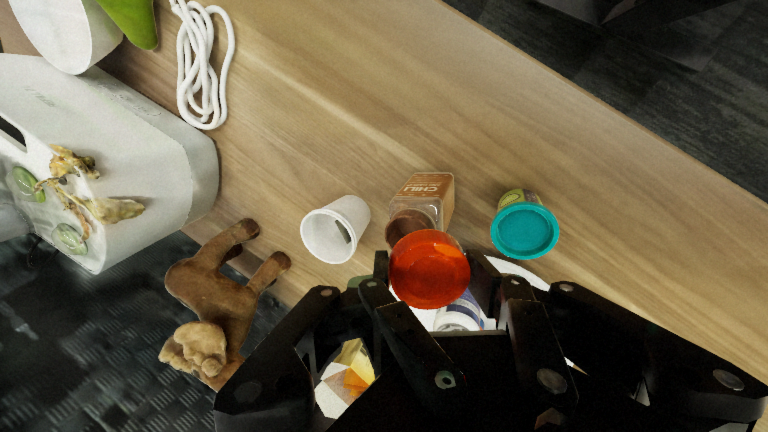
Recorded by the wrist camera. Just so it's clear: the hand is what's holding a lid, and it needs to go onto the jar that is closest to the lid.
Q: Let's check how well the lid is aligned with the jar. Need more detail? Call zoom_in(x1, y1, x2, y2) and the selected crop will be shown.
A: zoom_in(360, 140, 540, 320)
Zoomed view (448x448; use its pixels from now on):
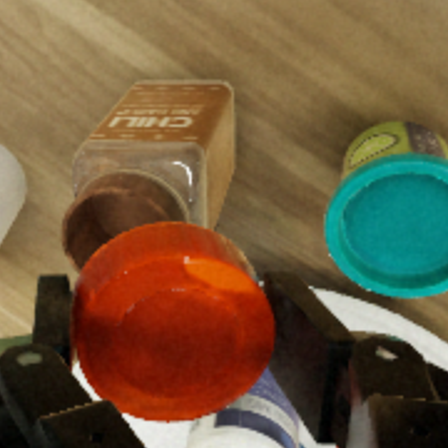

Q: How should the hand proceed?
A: Swing the lid's back end 19 degrees left and 11 degrees away from the camera, pivoting on its leading end. Move the lid 17.7 mm left and 16.6 mm away from the camera. Then guide it straight on.
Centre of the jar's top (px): (118, 243)
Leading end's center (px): (164, 306)
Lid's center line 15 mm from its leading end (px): (176, 344)
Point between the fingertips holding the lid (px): (162, 306)
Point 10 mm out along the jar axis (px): (109, 260)
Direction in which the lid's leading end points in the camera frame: [-0.04, -0.38, 0.92]
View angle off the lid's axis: 33 degrees
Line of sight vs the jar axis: 33 degrees
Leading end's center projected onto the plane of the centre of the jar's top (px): (195, 225)
